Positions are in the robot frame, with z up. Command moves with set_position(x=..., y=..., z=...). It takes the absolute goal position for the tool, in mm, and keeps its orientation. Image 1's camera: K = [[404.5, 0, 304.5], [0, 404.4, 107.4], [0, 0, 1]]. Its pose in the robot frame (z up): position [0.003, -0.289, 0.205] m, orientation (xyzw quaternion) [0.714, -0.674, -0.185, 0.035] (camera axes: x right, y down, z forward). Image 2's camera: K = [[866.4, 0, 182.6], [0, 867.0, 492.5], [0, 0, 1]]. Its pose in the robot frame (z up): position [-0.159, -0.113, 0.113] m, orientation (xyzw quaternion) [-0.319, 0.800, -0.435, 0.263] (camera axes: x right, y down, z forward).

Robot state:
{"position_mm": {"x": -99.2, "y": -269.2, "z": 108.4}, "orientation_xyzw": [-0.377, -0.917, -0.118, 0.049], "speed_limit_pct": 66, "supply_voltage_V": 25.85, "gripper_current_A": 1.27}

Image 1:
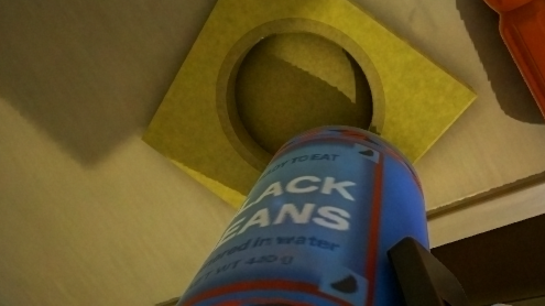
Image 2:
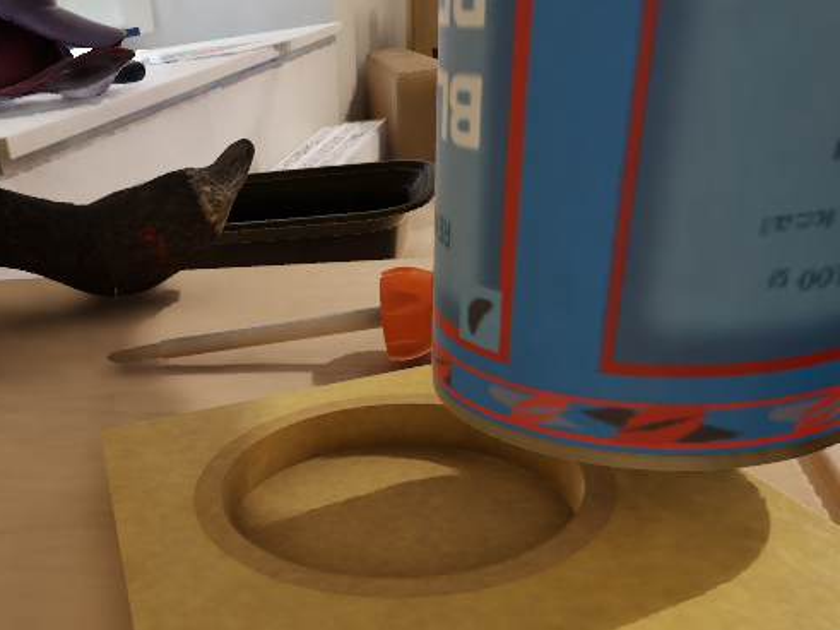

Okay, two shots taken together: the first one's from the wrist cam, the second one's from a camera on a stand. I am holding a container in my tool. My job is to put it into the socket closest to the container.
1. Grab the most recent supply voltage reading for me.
25.85 V

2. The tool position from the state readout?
{"x": -99.2, "y": -269.2, "z": 108.4}

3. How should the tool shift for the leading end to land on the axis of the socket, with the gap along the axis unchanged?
set_position(x=-63.0, y=-242.5, z=108.4)

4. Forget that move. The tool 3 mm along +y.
set_position(x=-99.2, y=-266.2, z=108.4)
